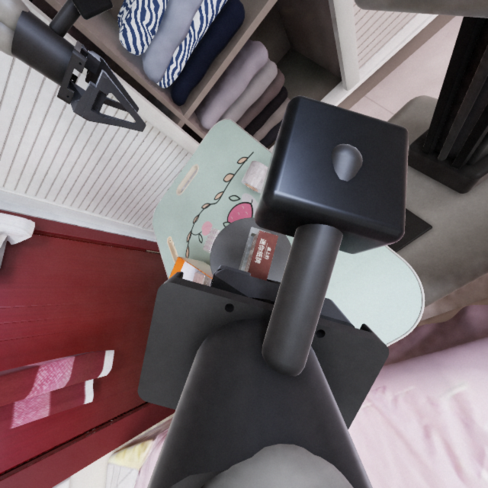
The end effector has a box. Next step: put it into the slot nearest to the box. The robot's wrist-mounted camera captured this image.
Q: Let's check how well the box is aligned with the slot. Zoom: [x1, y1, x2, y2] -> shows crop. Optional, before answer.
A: [170, 210, 300, 340]
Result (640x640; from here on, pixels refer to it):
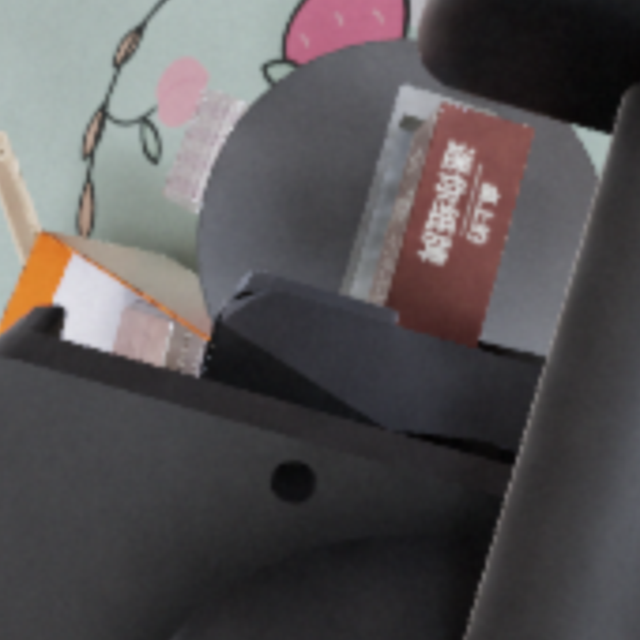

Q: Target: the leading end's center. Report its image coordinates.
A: (418, 266)

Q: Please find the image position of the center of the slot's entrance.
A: (409, 241)

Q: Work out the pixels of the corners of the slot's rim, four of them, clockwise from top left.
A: (403, 112), (481, 137), (415, 374), (333, 350)

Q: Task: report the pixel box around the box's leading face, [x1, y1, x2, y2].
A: [342, 130, 491, 407]

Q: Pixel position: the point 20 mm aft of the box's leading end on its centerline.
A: (430, 267)

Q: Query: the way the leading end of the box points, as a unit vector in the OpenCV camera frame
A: [-0.07, 0.10, 0.99]

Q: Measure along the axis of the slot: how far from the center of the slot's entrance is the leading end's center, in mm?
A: Hard to tell from nearly end-on: about 6 to 31 mm. A side view would help.

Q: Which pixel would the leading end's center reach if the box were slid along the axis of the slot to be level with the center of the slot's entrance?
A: (404, 267)

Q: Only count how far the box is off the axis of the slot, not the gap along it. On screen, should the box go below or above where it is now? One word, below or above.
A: above

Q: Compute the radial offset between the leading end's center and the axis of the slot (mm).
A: 7.0
